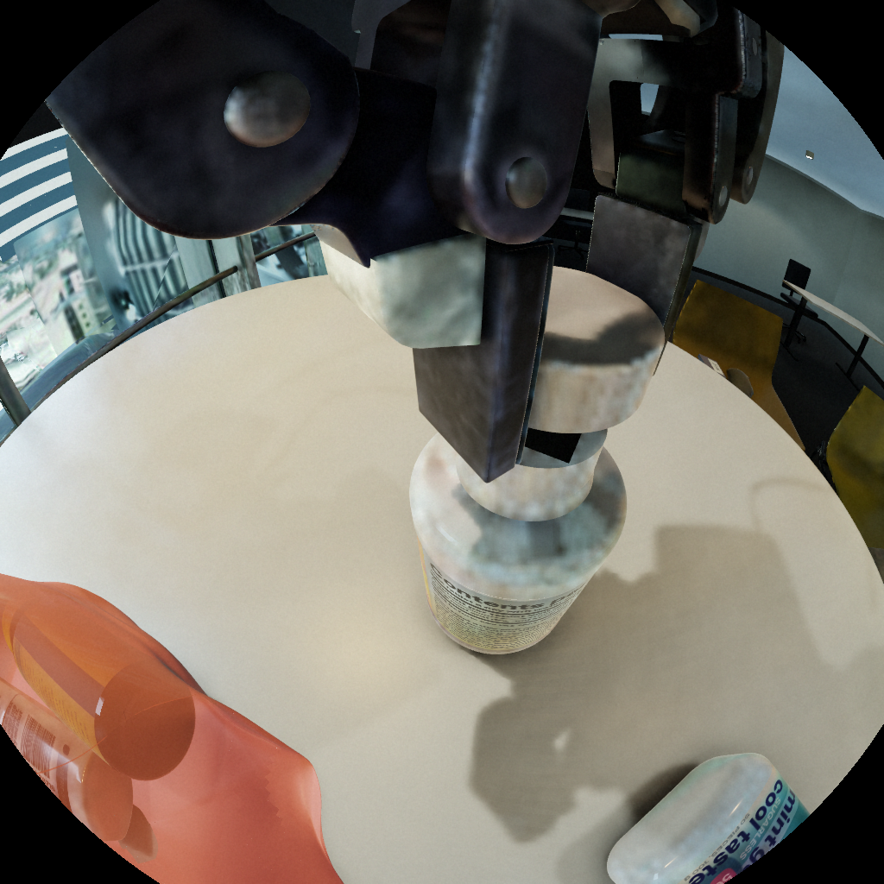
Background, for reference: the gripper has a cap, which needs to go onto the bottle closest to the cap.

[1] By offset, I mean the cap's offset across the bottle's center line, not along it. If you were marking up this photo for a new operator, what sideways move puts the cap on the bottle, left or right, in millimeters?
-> Left, 1 mm
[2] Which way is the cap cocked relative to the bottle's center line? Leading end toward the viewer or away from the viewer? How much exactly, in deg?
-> away, 4.6°
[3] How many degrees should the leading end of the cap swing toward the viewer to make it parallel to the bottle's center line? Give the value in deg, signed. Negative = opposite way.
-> 4.6
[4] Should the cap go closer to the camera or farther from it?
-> Closer
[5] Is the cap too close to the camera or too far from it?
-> Too far
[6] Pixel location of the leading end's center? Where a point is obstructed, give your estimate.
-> (550, 360)
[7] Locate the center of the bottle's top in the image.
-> (535, 412)
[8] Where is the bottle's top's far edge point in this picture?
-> (542, 372)
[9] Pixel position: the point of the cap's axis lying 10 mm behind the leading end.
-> (557, 316)
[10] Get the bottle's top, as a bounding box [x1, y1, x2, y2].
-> [460, 371, 607, 468]
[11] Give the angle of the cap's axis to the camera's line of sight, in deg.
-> 55.7°
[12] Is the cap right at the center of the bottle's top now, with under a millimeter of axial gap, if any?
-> no
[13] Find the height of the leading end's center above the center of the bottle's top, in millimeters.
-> 10 mm
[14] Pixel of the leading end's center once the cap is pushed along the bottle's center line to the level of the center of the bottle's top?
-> (543, 401)
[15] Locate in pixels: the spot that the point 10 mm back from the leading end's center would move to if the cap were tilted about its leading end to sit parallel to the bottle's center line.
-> (557, 314)
